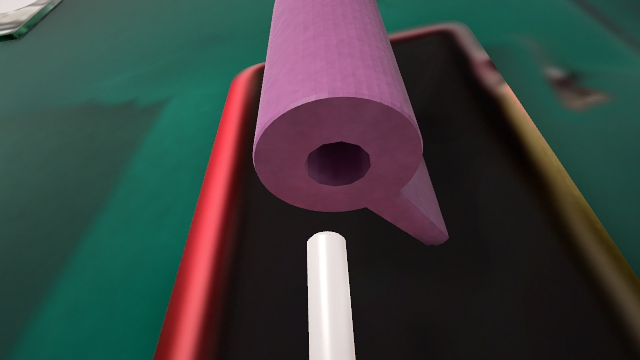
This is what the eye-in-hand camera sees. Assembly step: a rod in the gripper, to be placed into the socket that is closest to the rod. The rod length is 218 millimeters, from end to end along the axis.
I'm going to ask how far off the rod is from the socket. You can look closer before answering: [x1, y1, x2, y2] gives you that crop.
[180, 50, 490, 360]
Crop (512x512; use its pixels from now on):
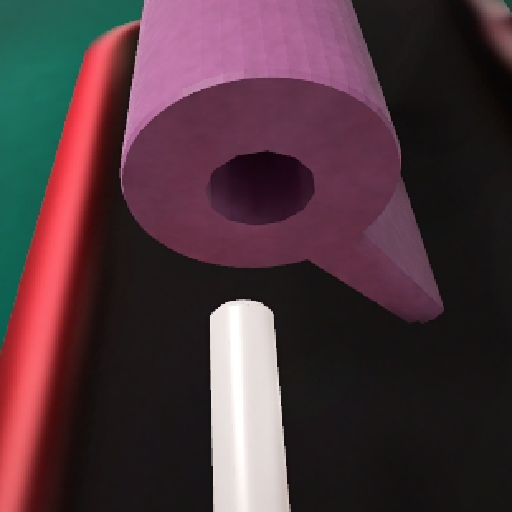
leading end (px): (241, 307)
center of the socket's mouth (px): (260, 191)
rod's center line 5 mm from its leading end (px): (244, 376)
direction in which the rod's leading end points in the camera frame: [-0.04, -0.86, 0.50]
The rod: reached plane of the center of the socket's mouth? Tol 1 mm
no
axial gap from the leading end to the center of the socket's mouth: 9 mm
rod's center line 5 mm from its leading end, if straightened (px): (244, 372)
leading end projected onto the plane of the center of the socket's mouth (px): (236, 217)
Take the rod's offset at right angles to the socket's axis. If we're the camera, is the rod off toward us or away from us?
away from us
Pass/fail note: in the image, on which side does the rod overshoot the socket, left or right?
Left
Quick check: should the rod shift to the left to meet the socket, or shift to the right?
It should shift to the right.
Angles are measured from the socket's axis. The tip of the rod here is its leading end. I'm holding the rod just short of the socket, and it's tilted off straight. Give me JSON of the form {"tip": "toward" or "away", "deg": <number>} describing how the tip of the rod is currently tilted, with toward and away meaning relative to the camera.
{"tip": "toward", "deg": 9.4}
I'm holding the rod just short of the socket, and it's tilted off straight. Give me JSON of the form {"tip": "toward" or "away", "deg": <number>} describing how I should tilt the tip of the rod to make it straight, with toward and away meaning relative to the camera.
{"tip": "away", "deg": 9.4}
